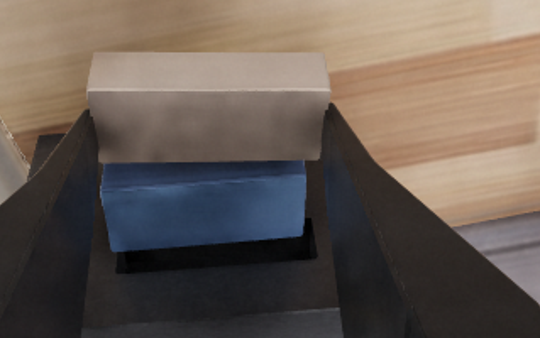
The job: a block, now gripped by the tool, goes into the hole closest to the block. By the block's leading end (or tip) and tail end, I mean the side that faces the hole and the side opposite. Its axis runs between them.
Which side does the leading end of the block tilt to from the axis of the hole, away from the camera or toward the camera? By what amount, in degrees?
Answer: away, 5°
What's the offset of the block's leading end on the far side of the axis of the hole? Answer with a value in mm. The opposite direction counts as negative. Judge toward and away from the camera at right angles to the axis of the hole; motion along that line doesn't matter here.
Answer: 3.3
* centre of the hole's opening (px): (216, 244)
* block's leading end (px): (210, 142)
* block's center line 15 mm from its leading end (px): (210, 106)
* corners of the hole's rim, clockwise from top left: (119, 230), (311, 217), (318, 259), (114, 274)
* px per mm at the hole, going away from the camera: 2.8
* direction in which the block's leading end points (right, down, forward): [-0.05, 0.77, 0.64]
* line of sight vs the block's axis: 38°
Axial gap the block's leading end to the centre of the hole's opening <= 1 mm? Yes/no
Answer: no
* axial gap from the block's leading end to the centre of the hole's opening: 41.4 mm
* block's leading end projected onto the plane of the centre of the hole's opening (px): (217, 235)
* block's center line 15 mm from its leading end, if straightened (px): (207, 102)
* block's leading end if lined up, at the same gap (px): (209, 151)
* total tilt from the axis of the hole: 6°
